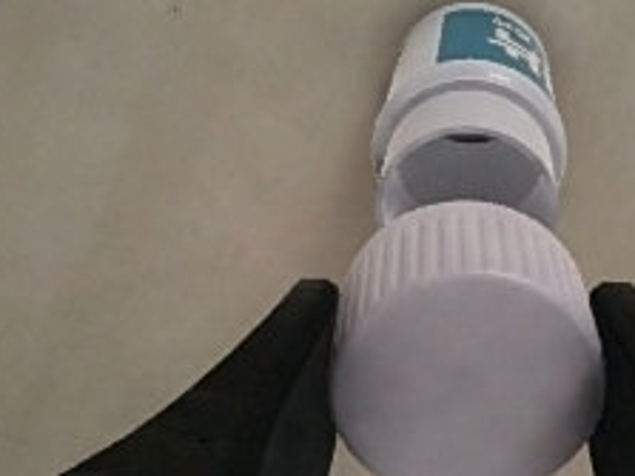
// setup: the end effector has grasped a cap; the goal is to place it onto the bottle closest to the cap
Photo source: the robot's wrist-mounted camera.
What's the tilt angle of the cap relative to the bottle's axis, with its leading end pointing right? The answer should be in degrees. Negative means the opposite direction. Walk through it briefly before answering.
Leading end at x=462, y=309
10 mm back along its center line: x=465, y=353
If it were straight, that would be at x=460, y=354
The difference has a component of 4.8 px right
At about 7.43 px/mm, that's 4.8 / 7.43 = 0.6 mm
Its tail end leans asin(0.6 / 10) = 3° that way, so its leading end points left
Answer: -3

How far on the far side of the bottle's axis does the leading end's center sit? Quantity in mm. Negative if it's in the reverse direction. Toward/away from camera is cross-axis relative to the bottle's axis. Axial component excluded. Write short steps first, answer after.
Leading end at x=462, y=309, bottle at x=466, y=211
Gap along the axis ≈ 19.6 mm
Pushed straight on, it lands at x=465, y=238
Its miss has a component of 27.6 px to the far side
Scale that way ≈ 5.27 px/mm
Offset = 27.6 / 5.27 = 5.2 mm
Answer: 5.2
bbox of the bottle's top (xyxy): [375, 126, 558, 290]
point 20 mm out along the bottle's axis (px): x=464, y=280
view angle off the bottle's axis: 29°
